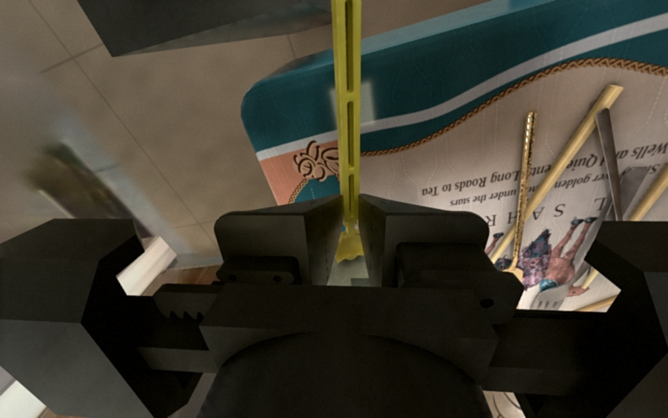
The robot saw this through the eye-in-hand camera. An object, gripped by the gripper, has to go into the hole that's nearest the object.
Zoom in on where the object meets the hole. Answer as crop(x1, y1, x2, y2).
crop(260, 170, 420, 330)
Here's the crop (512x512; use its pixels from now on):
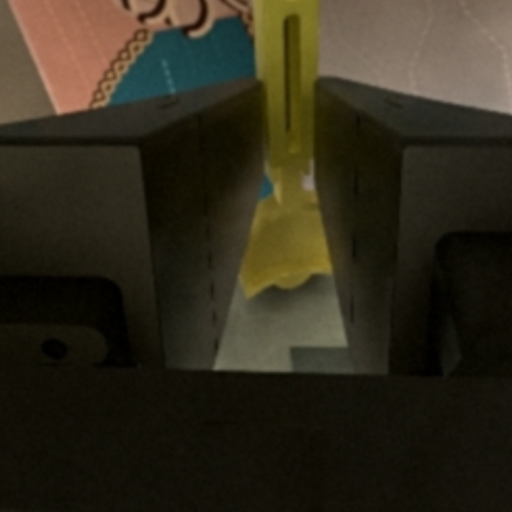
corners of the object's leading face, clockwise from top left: (240, 285), (331, 261), (339, 276), (246, 300)
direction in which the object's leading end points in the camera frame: [0.06, 0.80, 0.60]
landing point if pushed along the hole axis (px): (293, 306)

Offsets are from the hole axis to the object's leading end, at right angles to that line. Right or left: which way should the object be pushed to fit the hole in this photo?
It should be pushed to the right.

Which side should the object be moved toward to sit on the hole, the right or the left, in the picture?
right
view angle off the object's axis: 42°
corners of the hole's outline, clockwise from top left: (289, 346), (414, 347), (416, 376), (287, 374)

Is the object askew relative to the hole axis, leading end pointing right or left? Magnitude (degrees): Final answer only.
left, 4°

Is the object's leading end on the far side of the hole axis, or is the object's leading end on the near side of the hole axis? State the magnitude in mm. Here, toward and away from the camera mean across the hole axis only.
far side, 15.4 mm

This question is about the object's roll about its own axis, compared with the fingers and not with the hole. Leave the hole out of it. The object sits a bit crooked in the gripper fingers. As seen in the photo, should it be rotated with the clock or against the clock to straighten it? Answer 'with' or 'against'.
with

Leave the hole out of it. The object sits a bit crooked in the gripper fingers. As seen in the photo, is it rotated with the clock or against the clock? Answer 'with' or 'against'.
against

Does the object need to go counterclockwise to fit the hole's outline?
No
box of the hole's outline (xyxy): [287, 346, 416, 376]
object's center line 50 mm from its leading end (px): (285, 86)
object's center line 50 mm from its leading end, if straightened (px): (264, 84)

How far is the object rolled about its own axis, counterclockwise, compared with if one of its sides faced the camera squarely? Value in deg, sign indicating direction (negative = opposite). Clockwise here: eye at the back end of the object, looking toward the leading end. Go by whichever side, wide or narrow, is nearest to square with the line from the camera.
19

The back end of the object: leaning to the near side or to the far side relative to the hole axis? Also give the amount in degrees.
near side, 1°
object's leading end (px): (289, 280)
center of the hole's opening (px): (350, 361)
